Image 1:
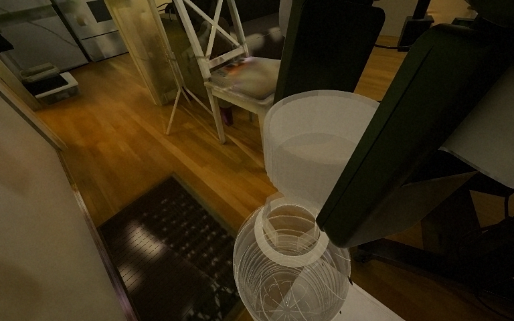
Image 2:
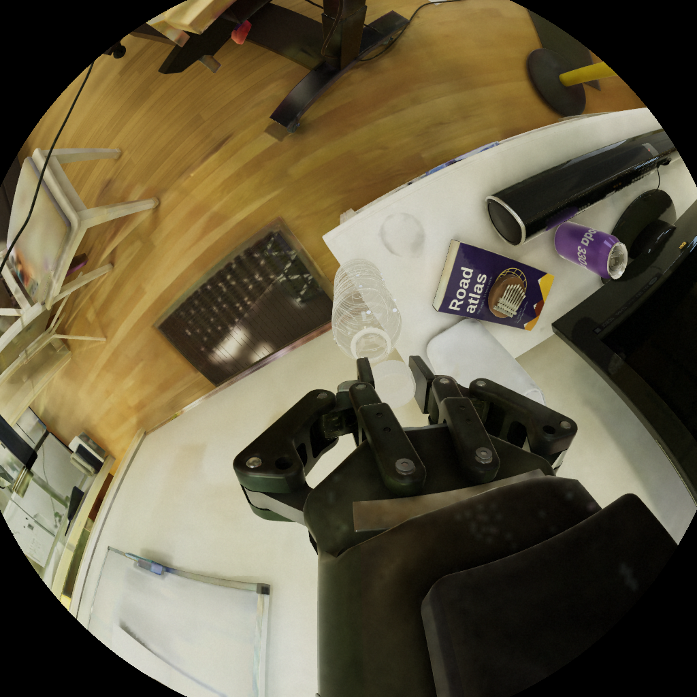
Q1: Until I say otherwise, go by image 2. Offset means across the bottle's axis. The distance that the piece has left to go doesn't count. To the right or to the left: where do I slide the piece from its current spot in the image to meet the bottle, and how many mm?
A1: To the left, 8 mm
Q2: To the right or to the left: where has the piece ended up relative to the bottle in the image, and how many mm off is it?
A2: To the right, 8 mm
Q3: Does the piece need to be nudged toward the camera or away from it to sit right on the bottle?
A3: Away from it
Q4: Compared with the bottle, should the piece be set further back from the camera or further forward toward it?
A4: Further back
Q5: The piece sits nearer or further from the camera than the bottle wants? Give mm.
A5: Nearer, 2 mm.
